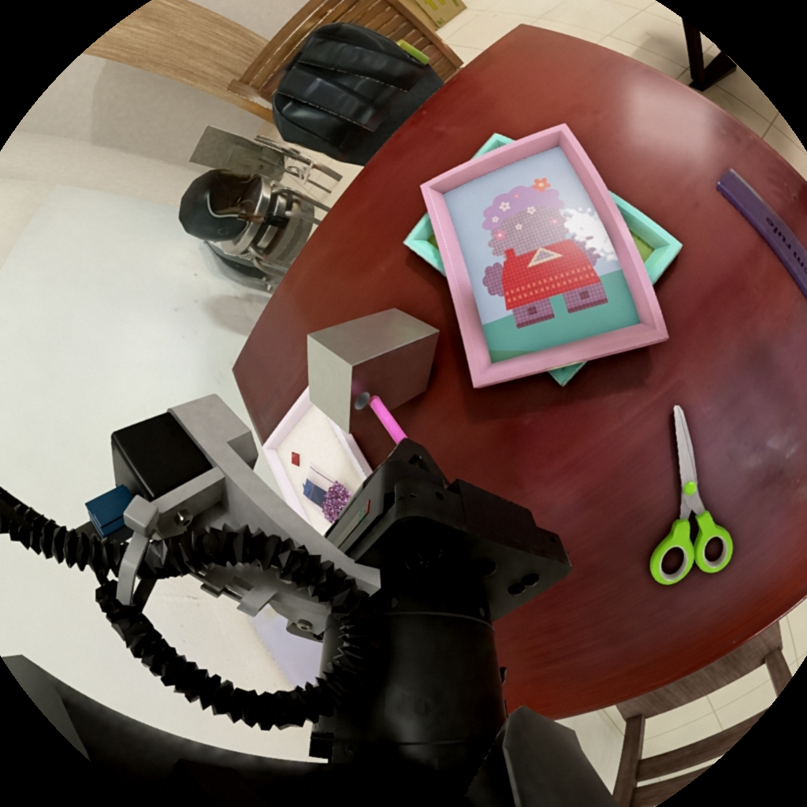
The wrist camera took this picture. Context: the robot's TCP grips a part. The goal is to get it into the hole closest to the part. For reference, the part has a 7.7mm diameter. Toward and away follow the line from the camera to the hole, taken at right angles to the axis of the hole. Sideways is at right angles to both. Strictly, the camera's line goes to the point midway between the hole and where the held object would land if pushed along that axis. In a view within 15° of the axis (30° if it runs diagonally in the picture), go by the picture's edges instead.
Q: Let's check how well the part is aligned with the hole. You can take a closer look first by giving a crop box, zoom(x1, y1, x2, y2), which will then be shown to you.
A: zoom(330, 370, 430, 470)
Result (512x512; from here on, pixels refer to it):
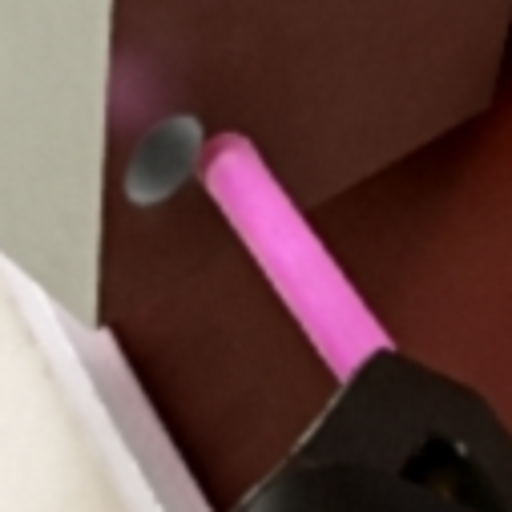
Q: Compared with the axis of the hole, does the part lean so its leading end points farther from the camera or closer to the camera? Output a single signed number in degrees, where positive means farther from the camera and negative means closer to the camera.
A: 6
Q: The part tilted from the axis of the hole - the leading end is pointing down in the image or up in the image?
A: up
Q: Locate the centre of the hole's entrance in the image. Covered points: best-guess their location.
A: (164, 160)
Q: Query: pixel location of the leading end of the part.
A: (218, 151)
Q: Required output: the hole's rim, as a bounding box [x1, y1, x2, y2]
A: [126, 116, 202, 203]
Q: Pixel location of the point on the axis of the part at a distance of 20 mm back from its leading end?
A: (294, 261)
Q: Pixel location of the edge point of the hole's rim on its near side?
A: (141, 143)
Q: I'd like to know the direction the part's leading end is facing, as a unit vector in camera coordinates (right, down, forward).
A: [-0.51, -0.66, 0.55]
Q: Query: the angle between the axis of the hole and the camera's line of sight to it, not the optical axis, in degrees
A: 56
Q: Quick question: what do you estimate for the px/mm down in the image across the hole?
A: 7.8
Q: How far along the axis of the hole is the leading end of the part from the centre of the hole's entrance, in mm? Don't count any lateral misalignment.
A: 6.6 mm
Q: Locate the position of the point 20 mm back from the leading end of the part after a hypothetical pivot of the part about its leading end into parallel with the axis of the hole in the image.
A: (330, 234)
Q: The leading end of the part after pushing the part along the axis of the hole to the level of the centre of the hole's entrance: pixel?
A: (183, 125)
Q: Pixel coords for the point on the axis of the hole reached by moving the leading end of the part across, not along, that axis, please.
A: (198, 186)
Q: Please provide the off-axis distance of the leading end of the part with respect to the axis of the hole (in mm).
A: 5.2
